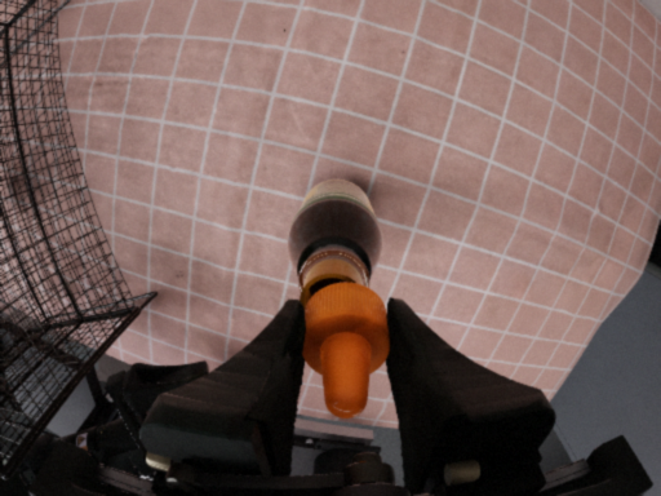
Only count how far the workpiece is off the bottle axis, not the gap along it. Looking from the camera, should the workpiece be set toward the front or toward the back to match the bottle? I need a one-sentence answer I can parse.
It should be set toward the front.
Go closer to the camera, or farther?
Closer.
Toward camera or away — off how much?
4.3 mm away from the camera.
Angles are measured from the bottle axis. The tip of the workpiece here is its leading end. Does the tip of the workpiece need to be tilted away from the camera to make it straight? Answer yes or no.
yes
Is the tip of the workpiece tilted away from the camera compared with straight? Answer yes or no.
no
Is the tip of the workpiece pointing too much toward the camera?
Yes
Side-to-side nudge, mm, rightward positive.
-5.0 mm
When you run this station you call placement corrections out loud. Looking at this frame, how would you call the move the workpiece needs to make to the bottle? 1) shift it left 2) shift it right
1
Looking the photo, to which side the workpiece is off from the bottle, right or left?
Right
